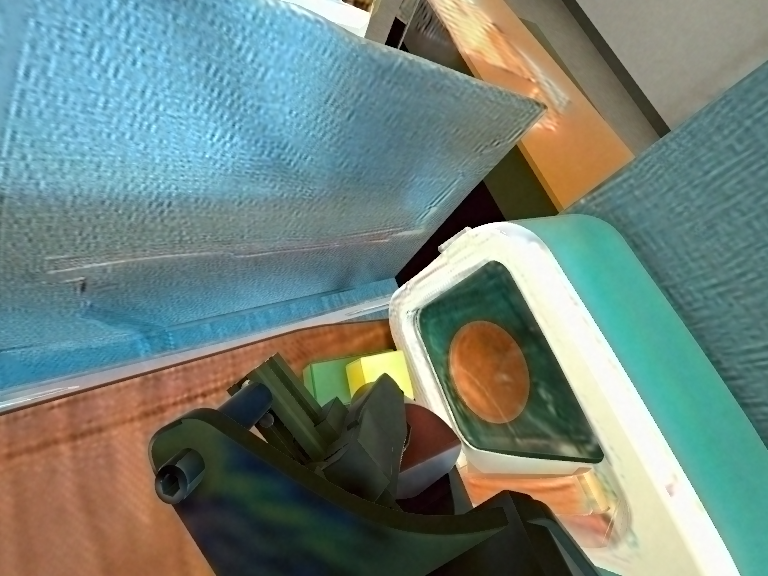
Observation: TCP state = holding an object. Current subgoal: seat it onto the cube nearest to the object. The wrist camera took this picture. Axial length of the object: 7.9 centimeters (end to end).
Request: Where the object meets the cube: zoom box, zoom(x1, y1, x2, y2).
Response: zoom(280, 266, 590, 576)
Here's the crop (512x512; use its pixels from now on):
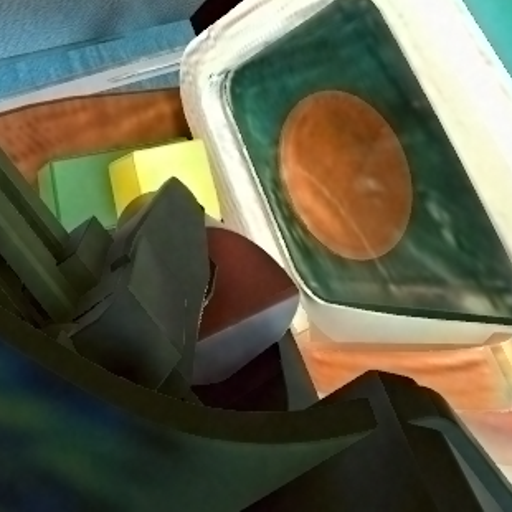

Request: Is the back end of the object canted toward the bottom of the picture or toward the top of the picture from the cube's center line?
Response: down

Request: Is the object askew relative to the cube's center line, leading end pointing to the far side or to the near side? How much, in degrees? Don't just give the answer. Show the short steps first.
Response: Leading end at (156, 233)
50 mm back along its center line: (193, 278)
If it were straight, that would be at (235, 227)
The difference has a component of 45.2 px to the near side
At about 3.79 px/mm, that's 45.2 / 3.79 = 11.9 mm
Its back end leans asin(11.9 / 50) = 14° that way, so its leading end points to the far side
=> far side, 14°

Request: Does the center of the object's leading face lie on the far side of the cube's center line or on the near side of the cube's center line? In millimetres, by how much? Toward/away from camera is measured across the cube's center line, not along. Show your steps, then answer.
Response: Leading end at (156, 233), cube at (178, 186)
Gap along the axis ≈ 4.6 mm
Pushed straight on, it lands at (151, 234)
Its miss has a component of 34.2 px to the near side
Scale that way ≈ 2.67 px/mm
Offset = 34.2 / 2.67 = 12.8 mm
=> near side, 12.8 mm

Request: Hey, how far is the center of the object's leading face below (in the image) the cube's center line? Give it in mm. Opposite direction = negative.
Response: 13.8

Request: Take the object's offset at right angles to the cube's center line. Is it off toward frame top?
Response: No

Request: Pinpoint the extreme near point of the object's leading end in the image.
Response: (114, 239)

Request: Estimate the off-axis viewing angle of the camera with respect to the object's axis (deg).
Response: 15°

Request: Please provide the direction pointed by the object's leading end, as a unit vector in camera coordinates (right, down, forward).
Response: [-0.20, 0.19, 0.96]

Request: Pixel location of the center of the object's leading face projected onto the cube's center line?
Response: (184, 184)

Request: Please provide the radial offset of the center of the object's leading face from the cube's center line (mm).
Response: 18.8 mm
